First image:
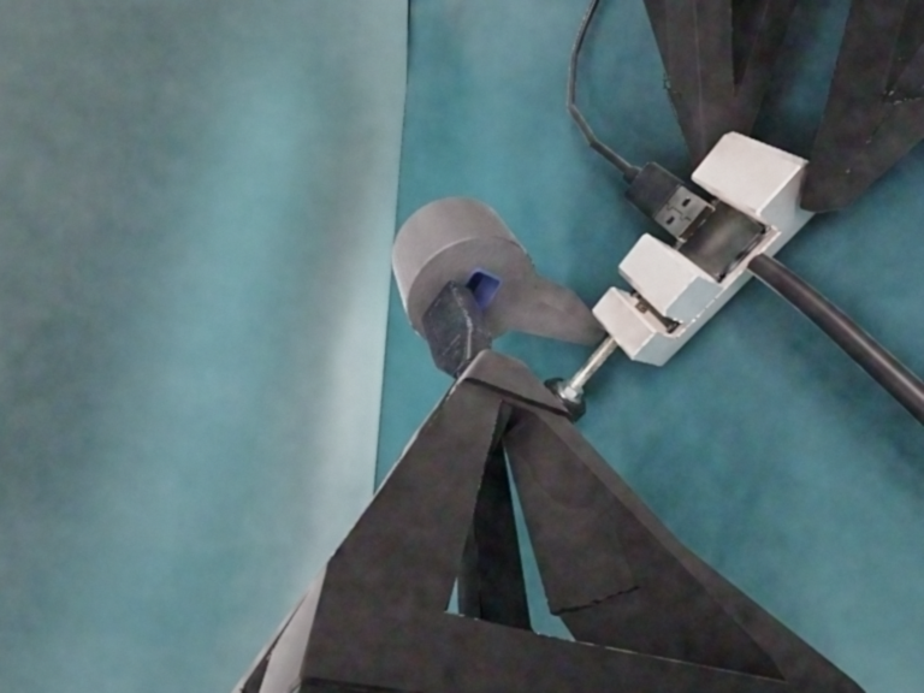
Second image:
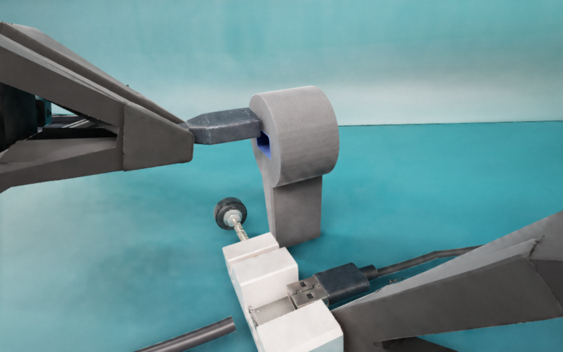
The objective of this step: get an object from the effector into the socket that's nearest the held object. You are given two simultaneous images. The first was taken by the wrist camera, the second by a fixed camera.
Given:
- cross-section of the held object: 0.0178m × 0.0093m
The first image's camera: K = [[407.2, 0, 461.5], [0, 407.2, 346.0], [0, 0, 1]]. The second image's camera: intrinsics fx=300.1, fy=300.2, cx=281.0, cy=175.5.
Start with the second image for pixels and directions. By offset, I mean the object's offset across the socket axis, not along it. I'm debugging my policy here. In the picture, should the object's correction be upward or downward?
Downward

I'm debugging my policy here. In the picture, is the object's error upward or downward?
Upward
